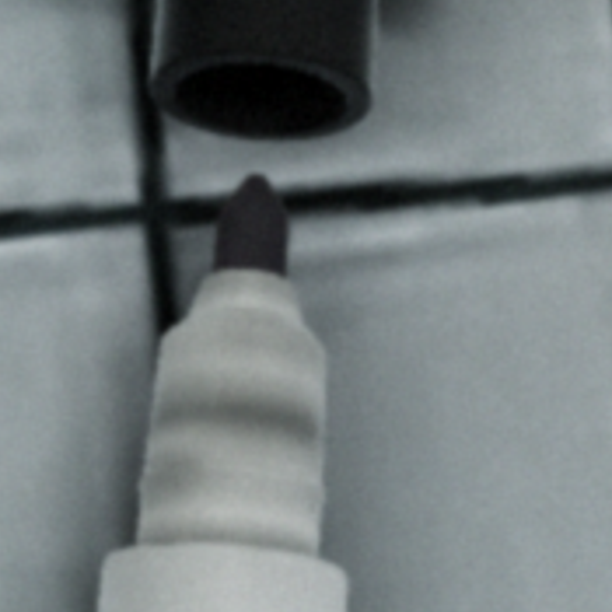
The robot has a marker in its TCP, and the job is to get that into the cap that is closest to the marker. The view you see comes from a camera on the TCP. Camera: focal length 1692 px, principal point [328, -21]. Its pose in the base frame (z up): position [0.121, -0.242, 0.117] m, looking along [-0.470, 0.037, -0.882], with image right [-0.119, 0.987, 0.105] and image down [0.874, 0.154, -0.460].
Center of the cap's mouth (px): [260, 100]
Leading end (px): [257, 176]
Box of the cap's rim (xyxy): [174, 63, 347, 133]
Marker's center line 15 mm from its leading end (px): [240, 391]
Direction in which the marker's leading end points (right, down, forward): [0.05, -0.86, 0.51]
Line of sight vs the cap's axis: 66 degrees
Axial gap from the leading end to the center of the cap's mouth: 5.5 mm
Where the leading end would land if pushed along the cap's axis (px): [262, 102]
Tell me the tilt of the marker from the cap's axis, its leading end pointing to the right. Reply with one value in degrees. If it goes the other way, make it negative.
0
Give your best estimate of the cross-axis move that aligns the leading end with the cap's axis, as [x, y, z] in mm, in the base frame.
[0.0, -0.1, 0.3]
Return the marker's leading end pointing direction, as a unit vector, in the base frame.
[-1.00, -0.06, -0.04]
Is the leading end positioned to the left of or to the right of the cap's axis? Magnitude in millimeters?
0.1 mm right
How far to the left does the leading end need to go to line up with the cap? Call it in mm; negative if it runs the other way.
0.1
